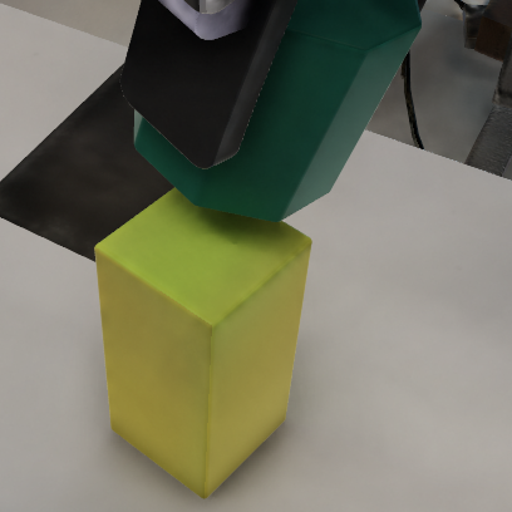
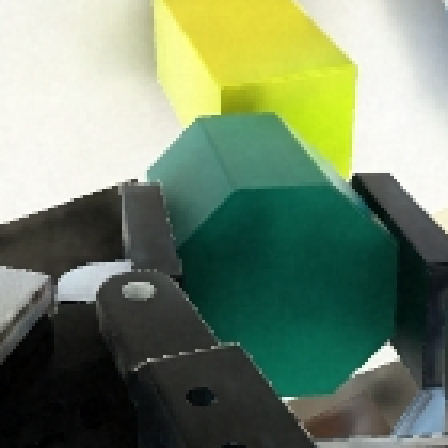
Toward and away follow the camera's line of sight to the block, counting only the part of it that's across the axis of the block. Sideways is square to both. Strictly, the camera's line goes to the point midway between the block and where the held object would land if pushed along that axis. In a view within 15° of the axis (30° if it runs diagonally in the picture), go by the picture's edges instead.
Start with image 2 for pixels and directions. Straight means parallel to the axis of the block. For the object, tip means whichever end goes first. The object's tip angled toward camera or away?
away

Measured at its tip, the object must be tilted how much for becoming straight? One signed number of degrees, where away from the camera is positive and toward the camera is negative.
-15°

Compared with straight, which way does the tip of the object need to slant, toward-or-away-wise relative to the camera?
Toward the camera

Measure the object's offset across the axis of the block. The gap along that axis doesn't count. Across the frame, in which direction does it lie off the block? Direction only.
left

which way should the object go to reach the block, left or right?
right
